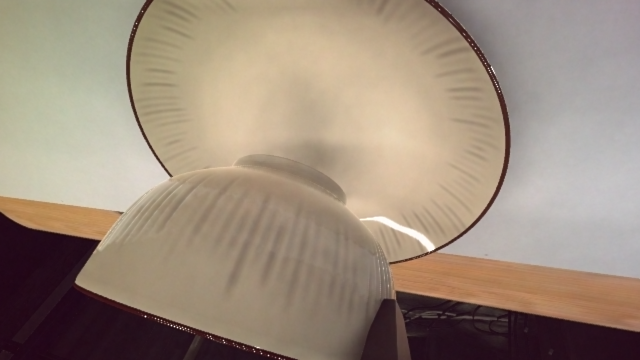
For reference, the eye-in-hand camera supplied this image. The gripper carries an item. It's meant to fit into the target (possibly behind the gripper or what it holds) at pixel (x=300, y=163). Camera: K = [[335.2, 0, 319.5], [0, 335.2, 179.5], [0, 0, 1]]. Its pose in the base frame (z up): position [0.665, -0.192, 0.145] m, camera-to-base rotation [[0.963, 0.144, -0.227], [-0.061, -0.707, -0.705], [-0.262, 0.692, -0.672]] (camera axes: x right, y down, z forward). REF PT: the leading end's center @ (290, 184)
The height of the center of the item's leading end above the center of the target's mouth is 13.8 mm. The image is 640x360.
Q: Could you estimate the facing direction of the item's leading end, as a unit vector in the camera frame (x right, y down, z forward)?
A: [0.27, -0.87, 0.40]

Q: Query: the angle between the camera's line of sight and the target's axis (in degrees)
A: 46.5°

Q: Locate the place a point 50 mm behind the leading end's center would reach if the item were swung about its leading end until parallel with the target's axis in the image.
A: (246, 281)

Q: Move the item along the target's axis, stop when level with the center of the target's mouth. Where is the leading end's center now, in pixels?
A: (299, 165)

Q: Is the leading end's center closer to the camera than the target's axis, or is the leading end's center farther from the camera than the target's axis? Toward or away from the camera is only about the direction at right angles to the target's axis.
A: Farther

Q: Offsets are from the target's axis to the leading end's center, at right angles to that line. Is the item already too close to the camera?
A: No

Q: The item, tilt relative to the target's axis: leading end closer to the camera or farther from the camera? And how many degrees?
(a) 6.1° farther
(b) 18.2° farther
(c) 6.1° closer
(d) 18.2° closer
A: d

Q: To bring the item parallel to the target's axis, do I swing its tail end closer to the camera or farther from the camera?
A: Closer

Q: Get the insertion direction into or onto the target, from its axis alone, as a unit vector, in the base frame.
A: [0.00, 0.00, -1.00]

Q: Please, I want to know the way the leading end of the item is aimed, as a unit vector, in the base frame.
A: [0.05, 0.32, -0.95]

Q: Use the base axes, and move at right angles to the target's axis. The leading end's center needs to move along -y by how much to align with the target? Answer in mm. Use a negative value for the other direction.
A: -1.2

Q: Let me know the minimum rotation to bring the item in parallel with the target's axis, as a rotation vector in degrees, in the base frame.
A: [-19, 3, 0]
